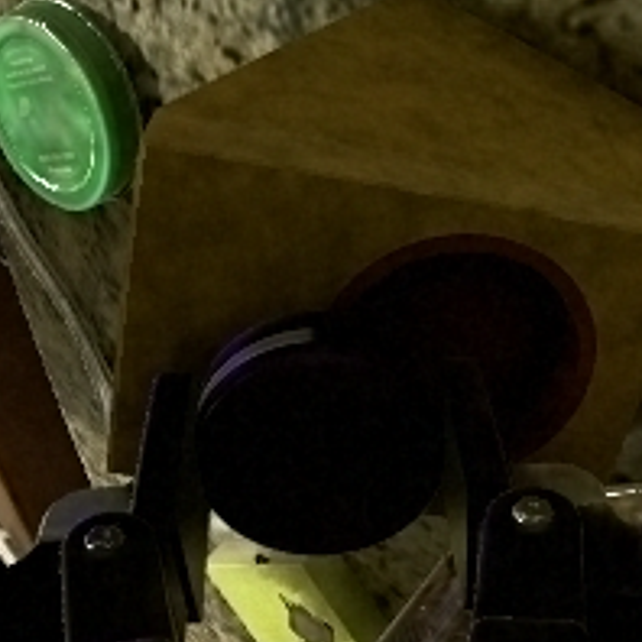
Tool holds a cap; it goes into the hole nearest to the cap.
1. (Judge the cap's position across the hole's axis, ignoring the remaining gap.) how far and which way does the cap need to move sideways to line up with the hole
24.1 mm right

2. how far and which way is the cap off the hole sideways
24.1 mm left

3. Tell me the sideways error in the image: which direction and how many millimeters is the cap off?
Left, 24.1 mm

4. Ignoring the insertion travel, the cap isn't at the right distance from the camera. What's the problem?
It's too far from the camera.
